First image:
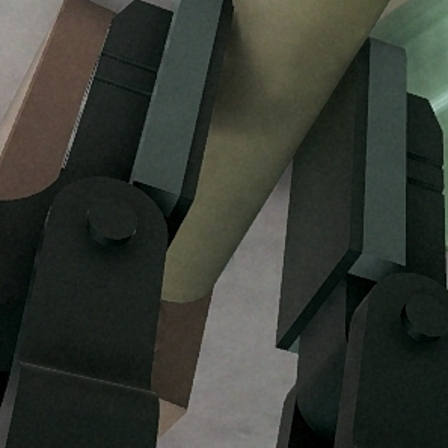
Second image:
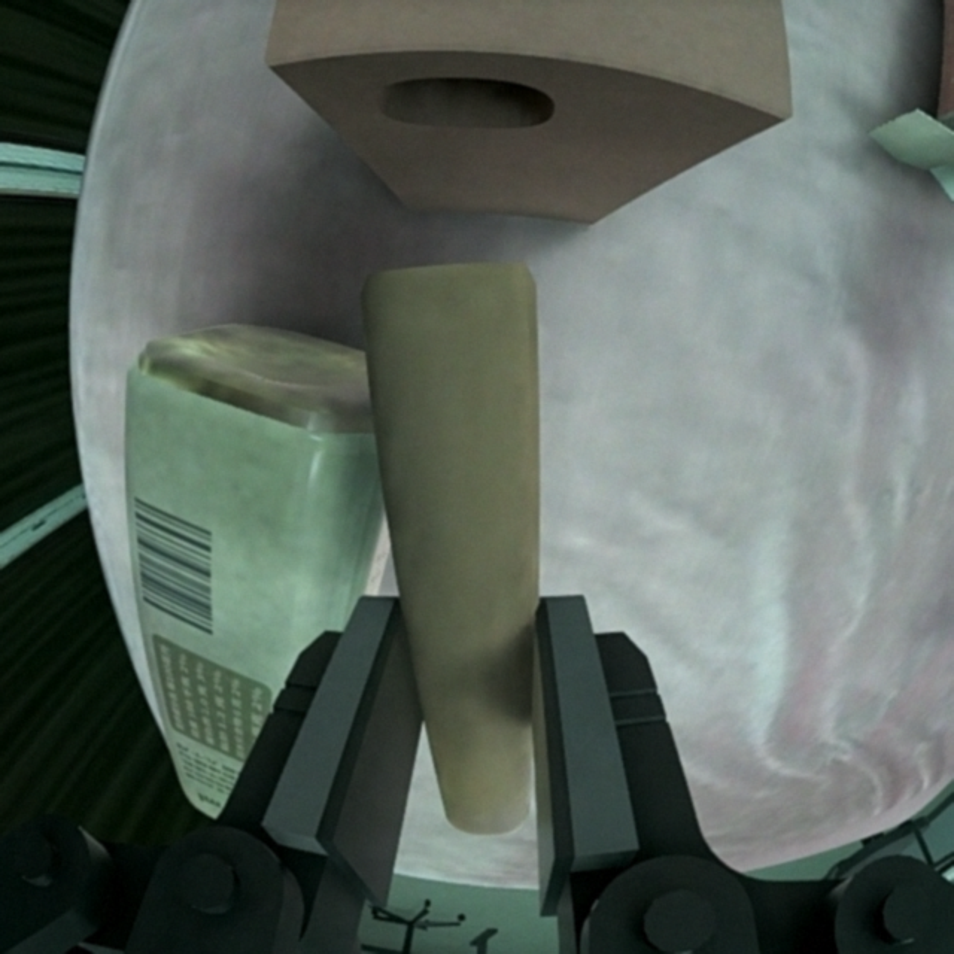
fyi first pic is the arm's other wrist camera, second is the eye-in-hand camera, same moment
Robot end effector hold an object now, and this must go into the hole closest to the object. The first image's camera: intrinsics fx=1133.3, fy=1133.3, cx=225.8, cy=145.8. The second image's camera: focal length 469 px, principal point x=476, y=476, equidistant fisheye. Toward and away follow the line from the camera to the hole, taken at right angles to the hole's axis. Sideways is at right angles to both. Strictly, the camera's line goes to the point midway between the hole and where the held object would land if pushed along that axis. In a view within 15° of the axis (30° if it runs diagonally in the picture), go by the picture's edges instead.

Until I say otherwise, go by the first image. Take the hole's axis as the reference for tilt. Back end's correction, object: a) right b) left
a

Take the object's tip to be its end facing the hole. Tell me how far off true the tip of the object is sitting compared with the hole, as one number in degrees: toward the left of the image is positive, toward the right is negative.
-7°

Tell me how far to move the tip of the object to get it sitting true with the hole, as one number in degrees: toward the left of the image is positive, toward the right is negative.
7°
